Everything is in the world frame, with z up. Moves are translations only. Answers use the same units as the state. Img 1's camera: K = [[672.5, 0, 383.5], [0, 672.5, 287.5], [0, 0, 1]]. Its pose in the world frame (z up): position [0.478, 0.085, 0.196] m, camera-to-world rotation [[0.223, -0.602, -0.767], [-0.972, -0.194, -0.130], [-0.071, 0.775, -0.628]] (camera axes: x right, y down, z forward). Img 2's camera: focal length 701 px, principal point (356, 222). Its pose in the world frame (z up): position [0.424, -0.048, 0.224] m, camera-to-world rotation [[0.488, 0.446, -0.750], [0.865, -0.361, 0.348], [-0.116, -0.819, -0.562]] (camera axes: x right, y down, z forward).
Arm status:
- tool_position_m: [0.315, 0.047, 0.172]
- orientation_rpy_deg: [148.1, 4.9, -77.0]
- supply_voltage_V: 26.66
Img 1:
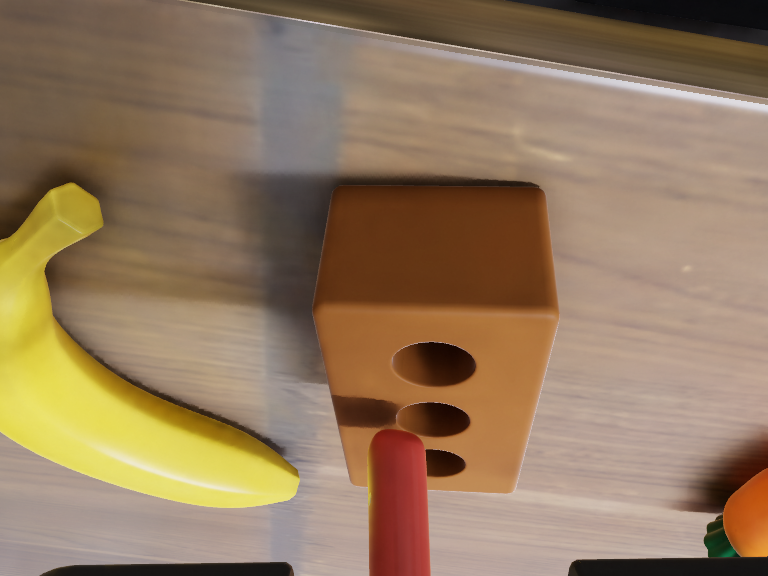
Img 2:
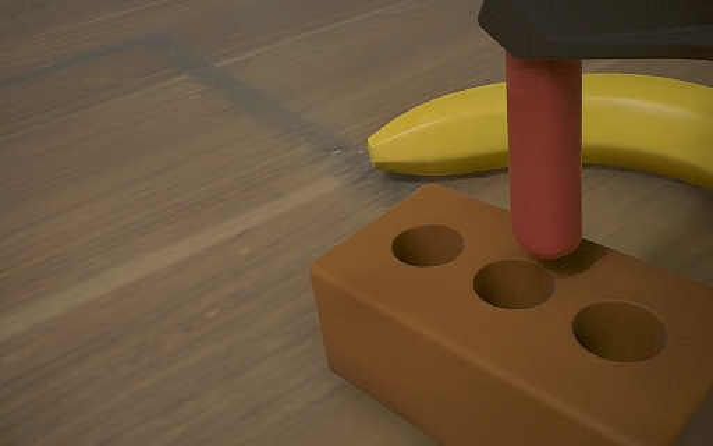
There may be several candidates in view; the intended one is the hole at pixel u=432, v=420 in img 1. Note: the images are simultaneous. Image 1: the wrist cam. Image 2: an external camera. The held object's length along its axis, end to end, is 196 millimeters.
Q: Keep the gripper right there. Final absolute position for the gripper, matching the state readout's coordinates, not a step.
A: [0.315, 0.047, 0.172]
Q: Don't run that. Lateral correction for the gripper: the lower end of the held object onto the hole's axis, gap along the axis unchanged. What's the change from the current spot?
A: [0.000, -0.010, 0.000]
